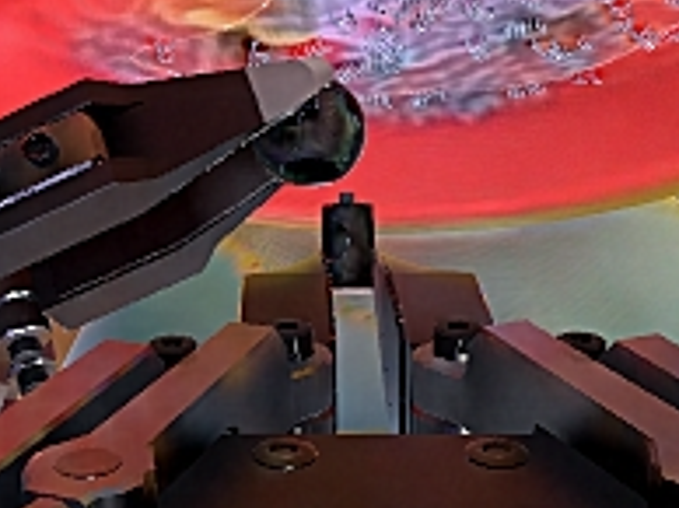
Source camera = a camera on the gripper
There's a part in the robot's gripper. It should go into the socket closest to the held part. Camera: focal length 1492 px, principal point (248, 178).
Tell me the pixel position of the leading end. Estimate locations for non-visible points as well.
(347, 192)
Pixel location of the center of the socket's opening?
(309, 170)
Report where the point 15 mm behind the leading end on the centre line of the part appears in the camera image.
(349, 289)
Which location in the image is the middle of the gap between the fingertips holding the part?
(347, 261)
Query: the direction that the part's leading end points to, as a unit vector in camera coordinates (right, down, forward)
[-0.01, -0.99, 0.16]
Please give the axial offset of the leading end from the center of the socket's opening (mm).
3 mm
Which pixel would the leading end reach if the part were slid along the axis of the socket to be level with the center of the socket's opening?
(346, 175)
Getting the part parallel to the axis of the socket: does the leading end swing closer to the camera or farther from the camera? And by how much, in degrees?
Farther, 16°
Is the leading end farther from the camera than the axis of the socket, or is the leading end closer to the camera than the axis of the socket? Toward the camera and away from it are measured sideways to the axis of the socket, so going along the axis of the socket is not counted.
Farther
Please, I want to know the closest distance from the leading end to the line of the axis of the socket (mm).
6 mm
